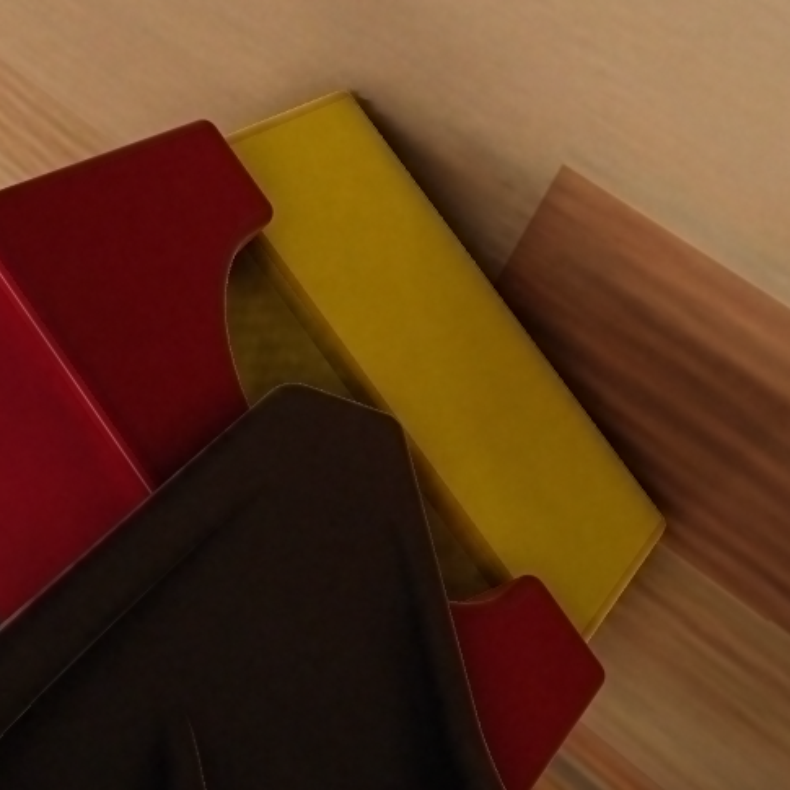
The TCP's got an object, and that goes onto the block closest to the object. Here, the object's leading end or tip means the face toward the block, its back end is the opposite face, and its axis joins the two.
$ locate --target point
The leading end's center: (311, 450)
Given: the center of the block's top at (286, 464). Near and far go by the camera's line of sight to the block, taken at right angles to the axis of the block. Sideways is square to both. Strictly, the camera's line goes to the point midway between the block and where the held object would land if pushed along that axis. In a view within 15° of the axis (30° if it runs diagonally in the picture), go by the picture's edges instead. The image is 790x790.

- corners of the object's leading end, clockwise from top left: (212, 109), (617, 674), (398, 749), (66, 270)
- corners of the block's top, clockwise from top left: (186, 143), (573, 677), (374, 748), (50, 290)
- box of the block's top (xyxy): [50, 143, 573, 748]
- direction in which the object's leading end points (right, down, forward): [0.60, -0.35, 0.73]
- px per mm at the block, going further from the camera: 6.9
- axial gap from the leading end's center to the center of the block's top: 1.6 mm
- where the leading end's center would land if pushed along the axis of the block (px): (320, 443)
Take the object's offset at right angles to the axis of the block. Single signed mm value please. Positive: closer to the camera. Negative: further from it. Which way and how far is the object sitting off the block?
5.6
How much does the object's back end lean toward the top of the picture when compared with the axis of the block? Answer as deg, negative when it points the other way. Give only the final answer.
1
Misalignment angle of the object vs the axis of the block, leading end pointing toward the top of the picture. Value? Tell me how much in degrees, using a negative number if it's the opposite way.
-1
